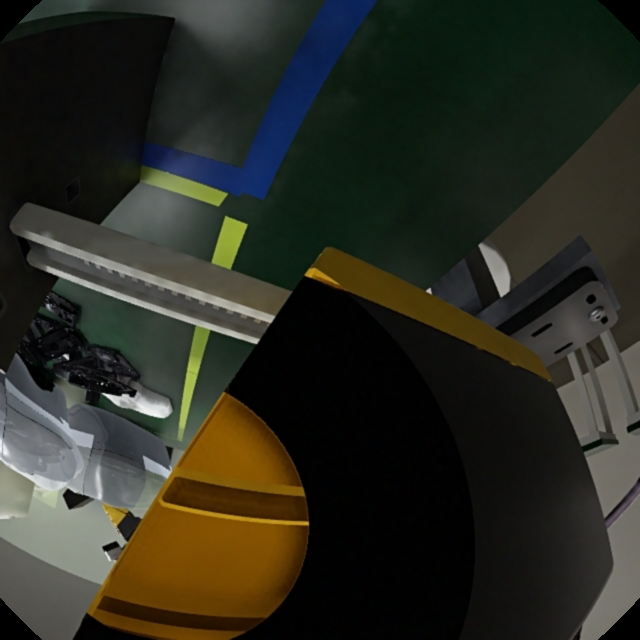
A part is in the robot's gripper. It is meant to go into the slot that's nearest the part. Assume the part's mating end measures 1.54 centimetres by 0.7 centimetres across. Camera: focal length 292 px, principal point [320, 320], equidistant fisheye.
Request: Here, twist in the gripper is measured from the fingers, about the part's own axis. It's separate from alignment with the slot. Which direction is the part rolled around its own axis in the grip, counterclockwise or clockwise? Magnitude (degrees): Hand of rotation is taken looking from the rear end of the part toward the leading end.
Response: Counterclockwise, 10°

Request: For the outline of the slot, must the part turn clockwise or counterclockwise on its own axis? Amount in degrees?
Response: Clockwise, 8°

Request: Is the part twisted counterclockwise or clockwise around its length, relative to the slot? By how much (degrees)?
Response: Counterclockwise, 8°

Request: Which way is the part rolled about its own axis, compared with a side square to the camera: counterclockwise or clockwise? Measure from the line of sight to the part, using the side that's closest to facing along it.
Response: Clockwise

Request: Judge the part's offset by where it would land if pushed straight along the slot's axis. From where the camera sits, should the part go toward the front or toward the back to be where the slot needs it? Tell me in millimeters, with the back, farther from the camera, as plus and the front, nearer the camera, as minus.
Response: +5.0 mm

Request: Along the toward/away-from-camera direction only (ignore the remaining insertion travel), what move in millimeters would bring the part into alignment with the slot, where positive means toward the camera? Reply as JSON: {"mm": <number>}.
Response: {"mm": -5.0}

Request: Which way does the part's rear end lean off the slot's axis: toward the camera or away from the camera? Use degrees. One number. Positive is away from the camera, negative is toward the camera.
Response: +1

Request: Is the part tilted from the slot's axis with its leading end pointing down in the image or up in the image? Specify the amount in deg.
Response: Down, 1°
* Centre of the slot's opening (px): [29, 235]
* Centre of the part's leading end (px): [25, 234]
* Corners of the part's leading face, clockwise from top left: [25, 198], [42, 242], [27, 266], [5, 223]
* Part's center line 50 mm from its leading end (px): [224, 303]
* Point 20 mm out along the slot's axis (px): [89, 258]
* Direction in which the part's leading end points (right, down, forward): [-0.89, -0.30, -0.35]
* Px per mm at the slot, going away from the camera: 2.3
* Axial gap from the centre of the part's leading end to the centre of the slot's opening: 2.8 mm
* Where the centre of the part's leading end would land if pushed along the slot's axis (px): [18, 231]
